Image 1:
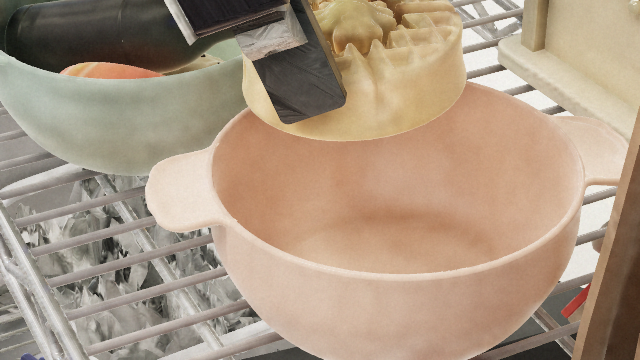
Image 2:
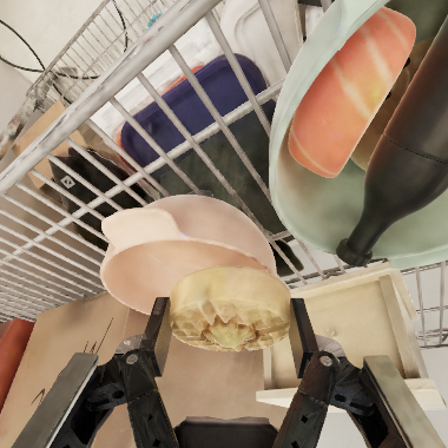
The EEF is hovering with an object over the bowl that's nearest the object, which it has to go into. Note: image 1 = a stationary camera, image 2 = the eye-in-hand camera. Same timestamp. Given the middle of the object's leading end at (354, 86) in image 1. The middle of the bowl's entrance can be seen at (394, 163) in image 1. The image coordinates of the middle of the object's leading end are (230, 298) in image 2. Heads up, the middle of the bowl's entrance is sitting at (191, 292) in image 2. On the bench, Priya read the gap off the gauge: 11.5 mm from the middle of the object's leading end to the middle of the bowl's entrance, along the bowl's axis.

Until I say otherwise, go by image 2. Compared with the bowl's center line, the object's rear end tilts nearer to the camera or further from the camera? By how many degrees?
4.2° nearer

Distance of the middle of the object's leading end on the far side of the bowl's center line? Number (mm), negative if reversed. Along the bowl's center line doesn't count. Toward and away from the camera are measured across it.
-17

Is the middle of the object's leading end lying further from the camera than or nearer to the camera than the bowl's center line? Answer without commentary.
nearer

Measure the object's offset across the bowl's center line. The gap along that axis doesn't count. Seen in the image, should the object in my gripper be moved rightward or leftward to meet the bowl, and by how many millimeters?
Leftward, 26 mm

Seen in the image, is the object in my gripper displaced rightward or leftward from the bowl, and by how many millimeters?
Rightward, 26 mm

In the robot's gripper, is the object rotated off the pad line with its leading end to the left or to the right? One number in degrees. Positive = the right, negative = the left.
+0.7
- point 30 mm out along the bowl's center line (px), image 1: (396, 79)
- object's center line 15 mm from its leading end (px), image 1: (351, 45)
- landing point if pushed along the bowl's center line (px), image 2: (230, 282)
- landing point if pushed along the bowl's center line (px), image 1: (354, 116)
